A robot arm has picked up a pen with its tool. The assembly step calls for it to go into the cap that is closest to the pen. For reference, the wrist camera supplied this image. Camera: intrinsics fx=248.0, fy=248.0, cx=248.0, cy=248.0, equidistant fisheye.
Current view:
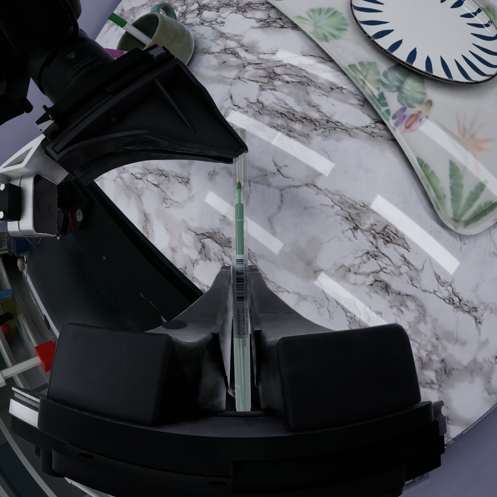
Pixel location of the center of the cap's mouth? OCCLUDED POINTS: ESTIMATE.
(240, 183)
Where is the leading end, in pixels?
(239, 181)
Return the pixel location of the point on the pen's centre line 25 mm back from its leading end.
(239, 218)
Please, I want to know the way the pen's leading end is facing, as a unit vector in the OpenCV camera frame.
[-0.02, -0.99, 0.14]
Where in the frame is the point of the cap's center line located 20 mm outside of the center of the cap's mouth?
(240, 212)
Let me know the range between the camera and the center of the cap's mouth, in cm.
17.0 cm
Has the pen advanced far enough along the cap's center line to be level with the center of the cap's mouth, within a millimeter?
Yes
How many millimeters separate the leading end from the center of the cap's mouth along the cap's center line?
0.2 mm
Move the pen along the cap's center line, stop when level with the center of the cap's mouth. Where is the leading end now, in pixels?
(239, 180)
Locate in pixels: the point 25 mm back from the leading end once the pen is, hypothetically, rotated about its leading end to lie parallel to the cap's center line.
(239, 219)
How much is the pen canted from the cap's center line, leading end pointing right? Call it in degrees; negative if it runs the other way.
0
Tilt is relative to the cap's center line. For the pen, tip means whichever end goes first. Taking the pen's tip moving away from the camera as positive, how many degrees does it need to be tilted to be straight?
-8°
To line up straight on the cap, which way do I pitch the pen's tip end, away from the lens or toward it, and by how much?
Toward the lens, 8°
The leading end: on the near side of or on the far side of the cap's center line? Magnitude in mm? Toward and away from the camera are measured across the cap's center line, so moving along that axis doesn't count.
Hard to tell from this view: probably between 14.0 mm to the near side and 2.0 mm to the near side. A closer look or another angle would help.
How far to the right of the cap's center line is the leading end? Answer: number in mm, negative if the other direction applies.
-0.7
